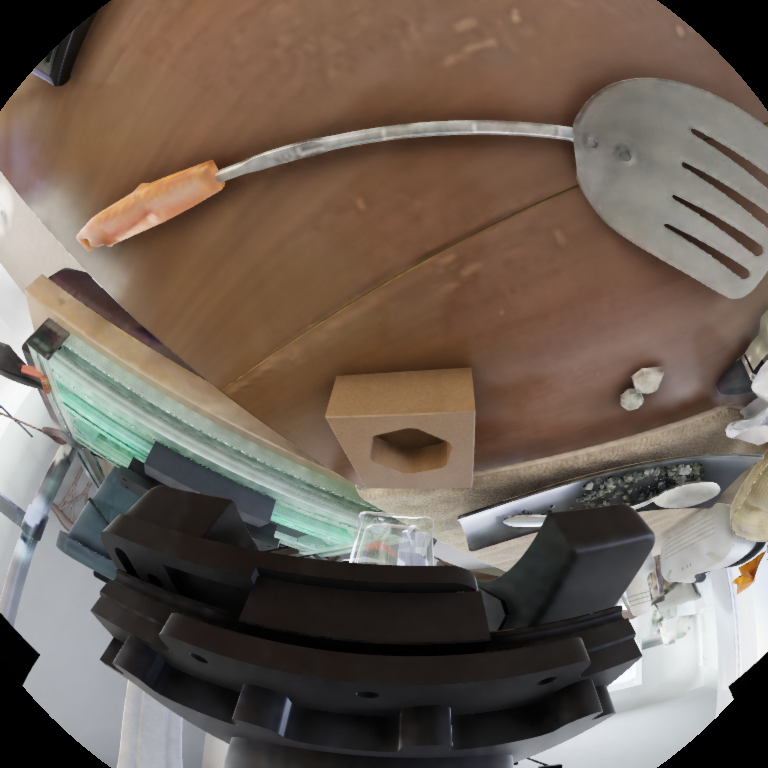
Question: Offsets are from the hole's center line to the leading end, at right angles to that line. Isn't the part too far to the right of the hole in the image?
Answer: No

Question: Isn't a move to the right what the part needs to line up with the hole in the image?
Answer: Yes

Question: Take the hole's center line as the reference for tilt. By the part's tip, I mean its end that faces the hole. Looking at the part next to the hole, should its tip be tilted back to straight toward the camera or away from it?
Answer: Its tip should be tilted back away from the camera.

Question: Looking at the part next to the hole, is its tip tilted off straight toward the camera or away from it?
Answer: Its tip is tilted off toward the camera.

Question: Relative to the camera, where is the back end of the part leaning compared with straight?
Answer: Away from the camera

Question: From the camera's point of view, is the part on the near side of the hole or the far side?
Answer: The far side.
